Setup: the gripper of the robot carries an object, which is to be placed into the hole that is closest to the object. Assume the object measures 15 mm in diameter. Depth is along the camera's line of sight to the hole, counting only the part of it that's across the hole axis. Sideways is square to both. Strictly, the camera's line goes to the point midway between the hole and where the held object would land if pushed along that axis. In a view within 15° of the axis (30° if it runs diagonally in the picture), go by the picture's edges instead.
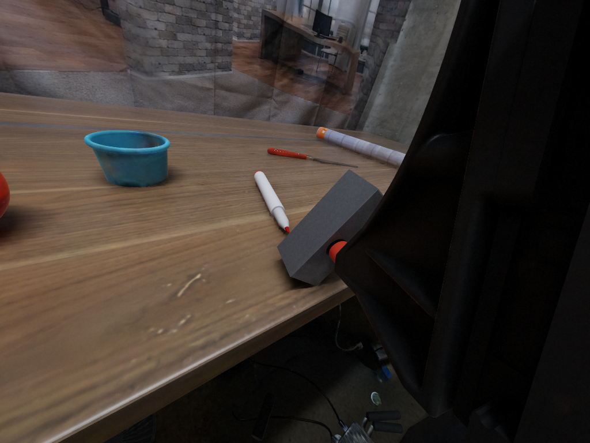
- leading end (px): [338, 249]
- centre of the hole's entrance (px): [336, 248]
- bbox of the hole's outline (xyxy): [326, 239, 346, 257]
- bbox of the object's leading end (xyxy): [328, 240, 348, 257]
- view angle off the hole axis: 54°
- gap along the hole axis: 2 mm
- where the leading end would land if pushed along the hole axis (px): [337, 247]
